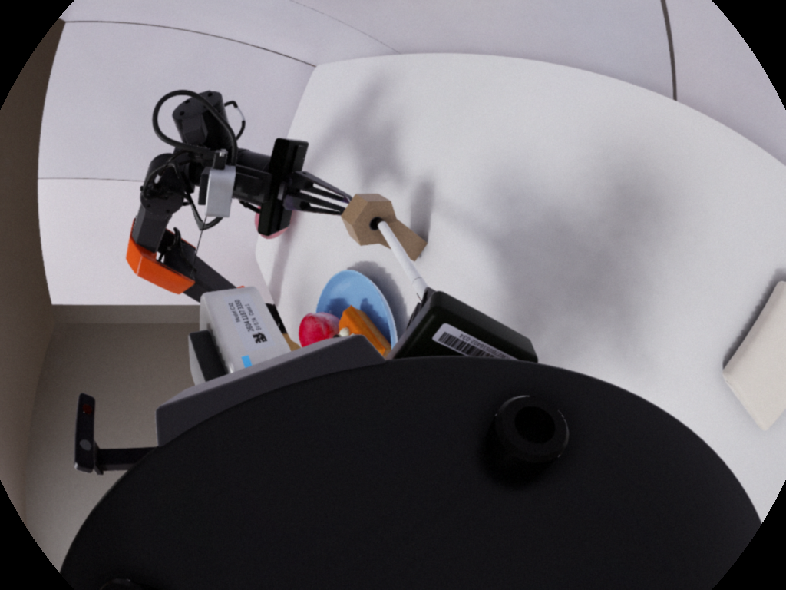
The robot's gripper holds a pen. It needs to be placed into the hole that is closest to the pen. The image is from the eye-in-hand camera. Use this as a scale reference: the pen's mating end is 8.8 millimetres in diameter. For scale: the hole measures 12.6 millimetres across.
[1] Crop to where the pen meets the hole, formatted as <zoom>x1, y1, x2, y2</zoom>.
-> <zoom>340, 160, 440, 260</zoom>
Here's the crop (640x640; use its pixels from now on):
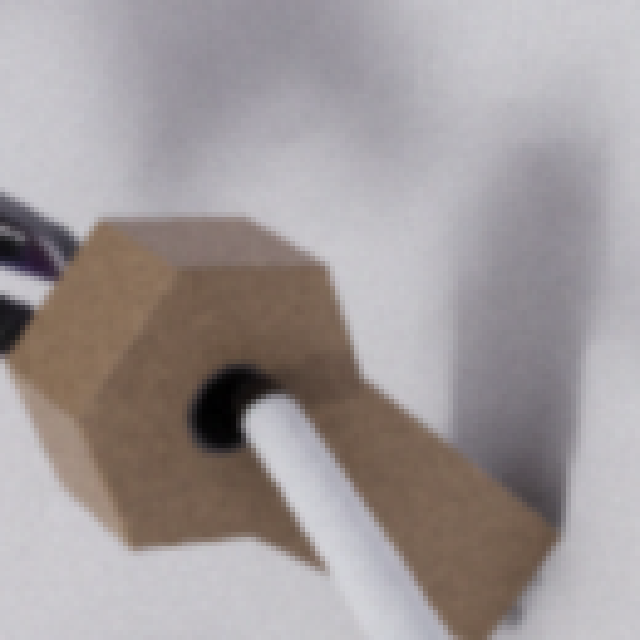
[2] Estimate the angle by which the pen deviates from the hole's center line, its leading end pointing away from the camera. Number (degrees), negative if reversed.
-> 7
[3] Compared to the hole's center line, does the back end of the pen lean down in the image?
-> Yes
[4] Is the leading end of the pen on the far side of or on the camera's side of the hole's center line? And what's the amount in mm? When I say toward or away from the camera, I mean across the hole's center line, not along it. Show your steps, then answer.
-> Leading end at (253, 389), hole at (230, 409)
Gap along the axis ≈ 0.4 mm
Pushed straight in, it lands at (251, 388)
Its miss has a component of 4.6 px away from the camera
Scale that way ≈ 5.2 px/mm
Offset = 4.6 / 5.2 = 0.9 mm
Answer: Far side, 0.9 mm
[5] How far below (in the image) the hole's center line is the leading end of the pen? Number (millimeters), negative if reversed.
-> -4.3
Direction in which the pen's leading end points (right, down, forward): [-0.34, -0.67, 0.66]
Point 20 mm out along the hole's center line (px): (303, 463)
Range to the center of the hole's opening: 28.6 cm
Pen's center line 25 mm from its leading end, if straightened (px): (346, 456)
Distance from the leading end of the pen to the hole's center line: 4.4 mm
